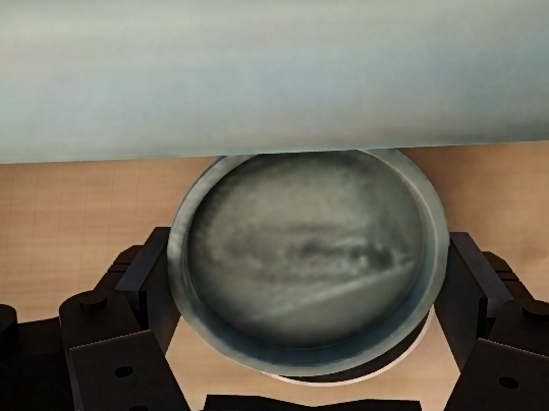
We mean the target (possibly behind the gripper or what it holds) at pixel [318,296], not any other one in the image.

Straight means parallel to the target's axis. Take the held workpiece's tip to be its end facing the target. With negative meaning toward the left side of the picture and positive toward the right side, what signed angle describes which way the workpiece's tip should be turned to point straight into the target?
+7°
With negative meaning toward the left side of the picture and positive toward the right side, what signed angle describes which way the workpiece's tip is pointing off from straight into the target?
-7°
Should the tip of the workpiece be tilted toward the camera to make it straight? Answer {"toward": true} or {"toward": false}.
{"toward": true}
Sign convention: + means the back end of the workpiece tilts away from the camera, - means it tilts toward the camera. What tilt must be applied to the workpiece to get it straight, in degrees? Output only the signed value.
+2
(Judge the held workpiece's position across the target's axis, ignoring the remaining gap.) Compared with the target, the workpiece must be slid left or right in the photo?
Right
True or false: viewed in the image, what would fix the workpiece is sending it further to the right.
True
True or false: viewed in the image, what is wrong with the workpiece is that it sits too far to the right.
False
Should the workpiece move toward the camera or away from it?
away
